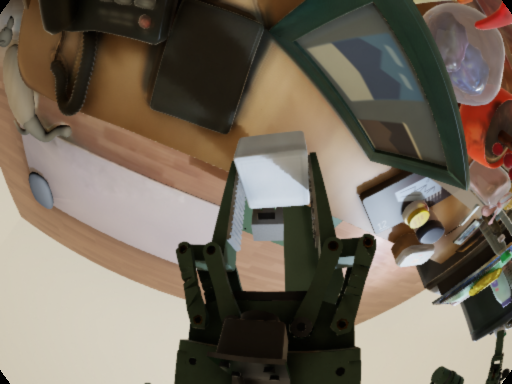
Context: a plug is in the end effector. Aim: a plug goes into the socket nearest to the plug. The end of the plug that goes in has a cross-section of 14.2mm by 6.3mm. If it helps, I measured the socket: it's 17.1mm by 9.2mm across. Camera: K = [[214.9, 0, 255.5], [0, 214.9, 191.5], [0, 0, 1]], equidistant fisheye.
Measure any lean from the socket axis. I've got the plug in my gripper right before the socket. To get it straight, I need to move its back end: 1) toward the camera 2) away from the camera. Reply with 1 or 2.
2
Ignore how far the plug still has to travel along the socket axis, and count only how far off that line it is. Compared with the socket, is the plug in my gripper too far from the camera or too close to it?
It's too far from the camera.
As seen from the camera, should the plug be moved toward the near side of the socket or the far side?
near
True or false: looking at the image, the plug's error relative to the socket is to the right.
True
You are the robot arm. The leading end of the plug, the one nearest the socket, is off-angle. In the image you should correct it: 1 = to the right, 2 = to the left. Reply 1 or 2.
2
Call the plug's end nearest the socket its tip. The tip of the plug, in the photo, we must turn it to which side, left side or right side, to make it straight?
left
